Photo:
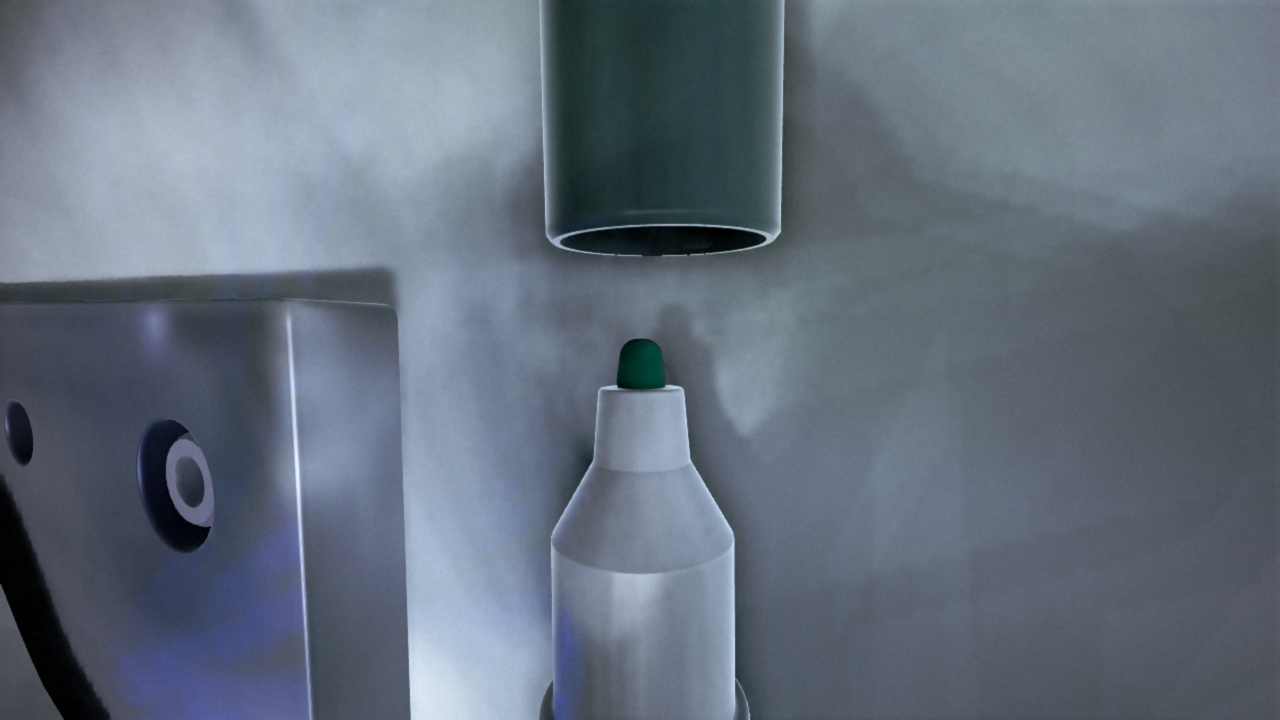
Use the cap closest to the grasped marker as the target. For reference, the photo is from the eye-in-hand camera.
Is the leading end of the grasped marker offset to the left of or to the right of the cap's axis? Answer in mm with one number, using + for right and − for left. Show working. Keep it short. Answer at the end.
Leading end at (640, 338), cap at (662, 243)
Gap along the axis ≈ 7.3 mm
Pushed straight in, it lands at (639, 248)
Its miss has a component of 22.1 px left
Scale that way ≈ 12.84 px/mm
Offset = 22.1 / 12.84 = 1.7 mm
=> -1.7

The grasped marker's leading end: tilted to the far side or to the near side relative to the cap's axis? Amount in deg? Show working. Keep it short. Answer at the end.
Leading end at (640, 338)
30 mm back along its center line: (643, 696)
If it were straight, that would be at (643, 677)
The difference has a component of 19.6 px to the near side
At about 8.94 px/mm, that's 19.6 / 8.94 = 2.2 mm
Its back end leans asin(2.2 / 30) = 4° that way, so its leading end points to the far side
=> far side, 4°

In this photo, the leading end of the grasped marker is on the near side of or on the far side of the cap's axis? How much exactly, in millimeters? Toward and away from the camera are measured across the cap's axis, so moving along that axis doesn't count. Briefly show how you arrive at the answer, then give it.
Leading end at (640, 338), cap at (662, 243)
Gap along the axis ≈ 7.3 mm
Pushed straight in, it lands at (639, 248)
Its miss has a component of 5.1 px to the far side
Scale that way ≈ 1.75 px/mm
Offset = 5.1 / 1.75 = 2.9 mm
=> far side, 2.9 mm
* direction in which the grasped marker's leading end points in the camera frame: [-0.01, -1.00, -0.02]
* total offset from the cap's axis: 3.4 mm
